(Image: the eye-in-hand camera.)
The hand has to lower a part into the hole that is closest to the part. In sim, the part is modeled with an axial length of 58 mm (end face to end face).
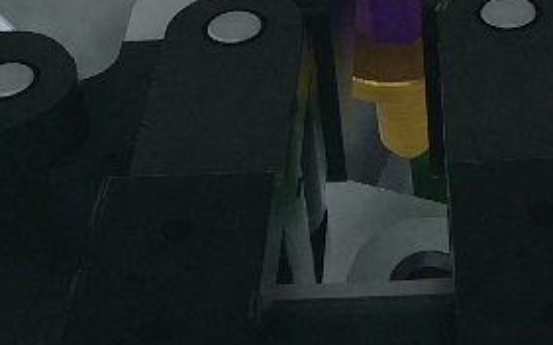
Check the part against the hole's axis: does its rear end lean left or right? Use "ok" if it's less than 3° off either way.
ok

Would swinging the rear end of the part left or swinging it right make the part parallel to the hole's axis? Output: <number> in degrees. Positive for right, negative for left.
-1

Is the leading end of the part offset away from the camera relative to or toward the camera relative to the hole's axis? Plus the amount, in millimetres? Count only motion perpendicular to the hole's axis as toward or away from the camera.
away, 4.1 mm

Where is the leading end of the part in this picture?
(409, 144)

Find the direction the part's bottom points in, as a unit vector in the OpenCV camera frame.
[0.09, 0.61, 0.78]

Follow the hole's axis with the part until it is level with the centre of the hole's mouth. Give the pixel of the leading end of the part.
(423, 262)
